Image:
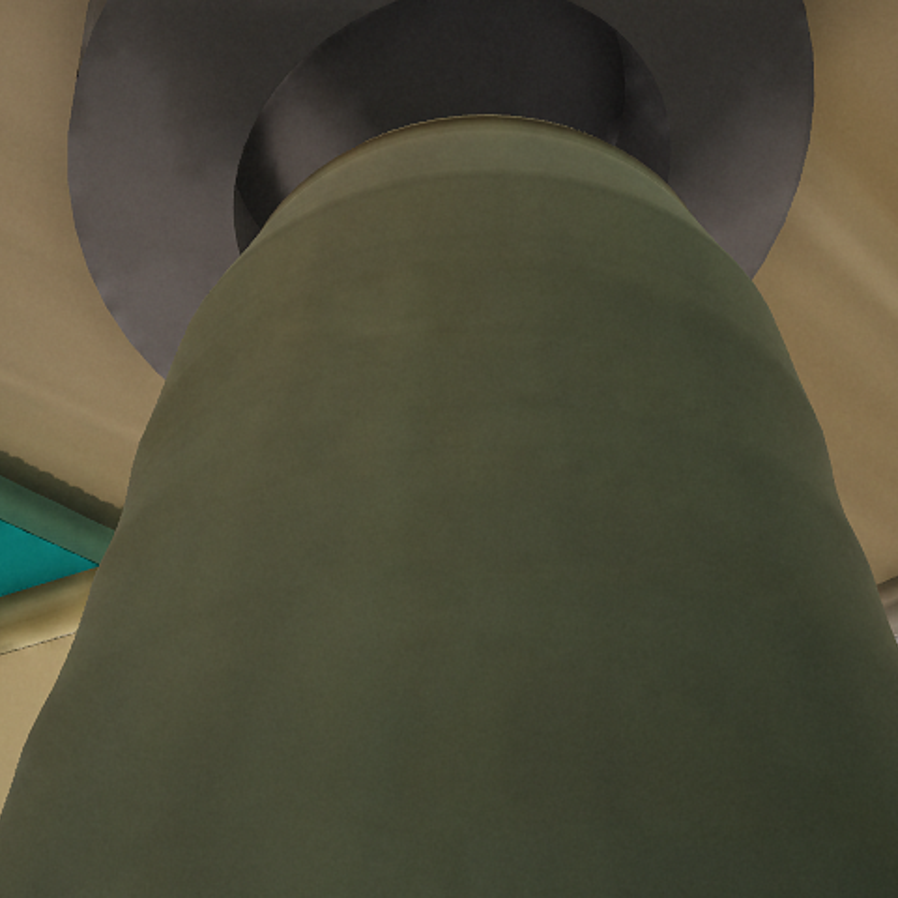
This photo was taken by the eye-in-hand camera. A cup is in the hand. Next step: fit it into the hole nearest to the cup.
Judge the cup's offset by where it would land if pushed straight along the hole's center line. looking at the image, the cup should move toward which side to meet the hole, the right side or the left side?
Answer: the right side
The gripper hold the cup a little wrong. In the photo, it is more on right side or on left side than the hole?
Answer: Left side
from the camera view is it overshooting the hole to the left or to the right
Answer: to the left
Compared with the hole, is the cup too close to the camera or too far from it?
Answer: Too close
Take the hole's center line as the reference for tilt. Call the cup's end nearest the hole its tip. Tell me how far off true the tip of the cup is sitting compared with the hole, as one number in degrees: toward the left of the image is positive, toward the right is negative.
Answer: -11°
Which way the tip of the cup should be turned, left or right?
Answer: It should be turned to the left.
